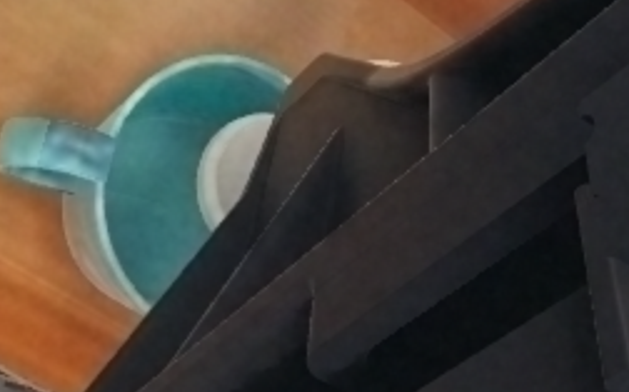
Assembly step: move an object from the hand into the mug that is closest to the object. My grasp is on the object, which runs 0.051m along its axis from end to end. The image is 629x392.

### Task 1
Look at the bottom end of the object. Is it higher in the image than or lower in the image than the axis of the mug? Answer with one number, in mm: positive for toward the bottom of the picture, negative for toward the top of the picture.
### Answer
-0.1
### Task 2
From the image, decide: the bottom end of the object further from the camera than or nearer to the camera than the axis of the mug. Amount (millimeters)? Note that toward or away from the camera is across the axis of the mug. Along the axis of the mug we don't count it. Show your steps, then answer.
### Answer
Leading end at (260, 186), mug at (231, 192)
Gap along the axis ≈ 3.5 mm
Pushed straight in, it lands at (252, 188)
Its miss has a component of 21.4 px further from the camera
Scale that way ≈ 4.2 px/mm
Offset = 21.4 / 4.2 = 5.1 mm
So: further, 5.1 mm
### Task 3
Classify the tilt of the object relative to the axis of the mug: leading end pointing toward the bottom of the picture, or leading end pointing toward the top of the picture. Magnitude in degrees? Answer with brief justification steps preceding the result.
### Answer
Leading end at (260, 186)
10 mm back along its center line: (282, 180)
If it were straight, that would be at (284, 183)
The difference has a component of 3.0 px toward the top of the picture
At about 5.08 px/mm, that's 3.0 / 5.08 = 0.6 mm
Its tail end leans asin(0.6 / 10) = 3° that way, so its leading end points toward the bottom of the picture
So: down, 3°
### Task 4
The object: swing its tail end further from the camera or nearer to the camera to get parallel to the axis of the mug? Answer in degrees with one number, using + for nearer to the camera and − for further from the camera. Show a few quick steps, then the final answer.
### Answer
If it were straight, the object would be seen about 29° from end-on
It's seen about 27° from end-on
Its tail end leans 29 - 27 = 2° nearer to the camera, so its leading end points further from the camera
So: -2
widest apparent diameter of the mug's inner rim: 271 px
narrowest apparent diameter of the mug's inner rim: 235 px
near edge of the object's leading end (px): (195, 197)
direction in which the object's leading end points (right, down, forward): [-0.49, 0.33, 0.80]
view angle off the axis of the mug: 27°
